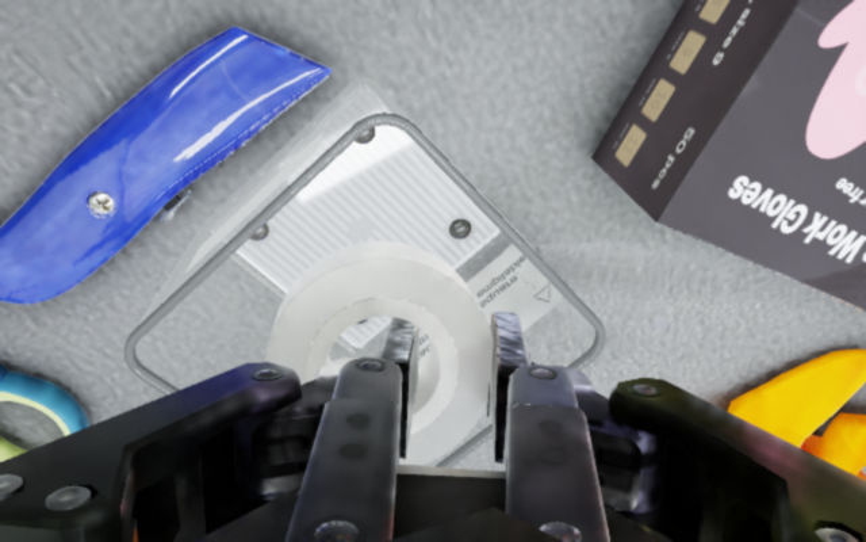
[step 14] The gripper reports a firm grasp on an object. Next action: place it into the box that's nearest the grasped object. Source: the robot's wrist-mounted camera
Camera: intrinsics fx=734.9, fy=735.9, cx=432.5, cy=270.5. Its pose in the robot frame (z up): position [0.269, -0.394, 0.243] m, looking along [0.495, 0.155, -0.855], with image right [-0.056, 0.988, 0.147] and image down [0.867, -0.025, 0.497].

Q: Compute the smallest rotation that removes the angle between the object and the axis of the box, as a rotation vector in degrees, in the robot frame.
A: [-3, 16, 0]

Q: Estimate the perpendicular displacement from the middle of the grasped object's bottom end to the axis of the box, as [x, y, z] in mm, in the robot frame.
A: [8.4, 0.3, 0.0]

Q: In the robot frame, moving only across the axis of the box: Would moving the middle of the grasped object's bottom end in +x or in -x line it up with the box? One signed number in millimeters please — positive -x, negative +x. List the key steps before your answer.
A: Move right ≈ -0.8 mm, along [-0.13, 0.99, 0.00]
Move away from the camera ≈ 8.4 mm, along [0.99, 0.13, 0.00]
x: -0.8 × -0.13 + 8.4 × 0.99 = 8.4 mm
Answer: -8.4

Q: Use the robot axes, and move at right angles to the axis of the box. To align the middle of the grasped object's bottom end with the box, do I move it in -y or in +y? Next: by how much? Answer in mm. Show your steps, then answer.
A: Move right ≈ -0.8 mm, along [-0.13, 0.99, 0.00]
Move away from the camera ≈ 8.4 mm, along [0.99, 0.13, 0.00]
y: -0.8 × 0.99 + 8.4 × 0.13 = 0.3 mm
Answer: +y, 0.3 mm

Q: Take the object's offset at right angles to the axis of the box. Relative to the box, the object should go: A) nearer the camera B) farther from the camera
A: B

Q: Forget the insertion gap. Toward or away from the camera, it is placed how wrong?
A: Too much toward the camera

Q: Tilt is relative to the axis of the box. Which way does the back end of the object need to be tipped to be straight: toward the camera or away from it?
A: The back end needs to be tipped away from the camera.

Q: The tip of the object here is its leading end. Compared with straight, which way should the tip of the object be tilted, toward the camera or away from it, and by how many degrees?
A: Toward the camera, 16°
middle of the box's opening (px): x=377, y=350
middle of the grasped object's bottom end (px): x=379, y=343
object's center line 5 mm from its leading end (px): x=380, y=350
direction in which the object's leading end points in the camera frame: [-0.11, -0.25, 0.96]
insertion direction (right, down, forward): [-0.15, -0.50, 0.86]
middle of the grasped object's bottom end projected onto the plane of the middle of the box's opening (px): x=377, y=325
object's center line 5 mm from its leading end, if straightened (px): x=381, y=354
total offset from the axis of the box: 8.4 mm
